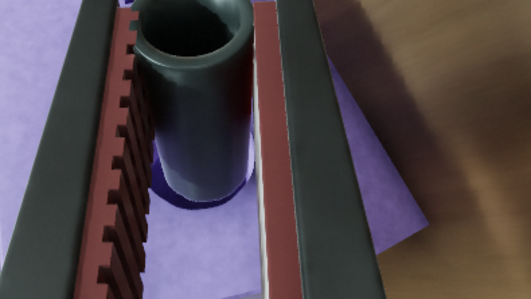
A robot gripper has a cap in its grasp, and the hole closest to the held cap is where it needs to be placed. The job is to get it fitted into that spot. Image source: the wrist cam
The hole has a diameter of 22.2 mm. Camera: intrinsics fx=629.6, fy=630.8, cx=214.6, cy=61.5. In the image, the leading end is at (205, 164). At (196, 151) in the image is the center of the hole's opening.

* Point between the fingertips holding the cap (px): (200, 68)
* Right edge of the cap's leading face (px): (248, 163)
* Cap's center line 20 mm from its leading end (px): (198, 97)
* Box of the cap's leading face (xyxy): [163, 128, 248, 204]
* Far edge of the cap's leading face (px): (206, 127)
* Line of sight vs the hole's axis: 19°
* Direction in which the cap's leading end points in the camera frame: [0.04, 0.63, 0.78]
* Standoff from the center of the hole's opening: 8.4 mm
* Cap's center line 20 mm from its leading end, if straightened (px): (206, 121)
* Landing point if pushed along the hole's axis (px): (205, 178)
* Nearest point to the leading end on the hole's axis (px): (196, 136)
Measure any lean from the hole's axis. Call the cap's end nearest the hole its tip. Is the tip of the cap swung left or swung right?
It's swung right.
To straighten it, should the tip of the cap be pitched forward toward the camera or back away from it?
The tip should be pitched back away from the camera.
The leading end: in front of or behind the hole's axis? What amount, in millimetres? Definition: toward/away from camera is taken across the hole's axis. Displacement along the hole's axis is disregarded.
5.2 mm in front
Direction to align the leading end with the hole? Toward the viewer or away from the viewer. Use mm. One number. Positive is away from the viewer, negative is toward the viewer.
5.2
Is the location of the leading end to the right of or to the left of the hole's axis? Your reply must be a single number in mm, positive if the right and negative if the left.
1.6
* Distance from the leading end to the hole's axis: 5.4 mm
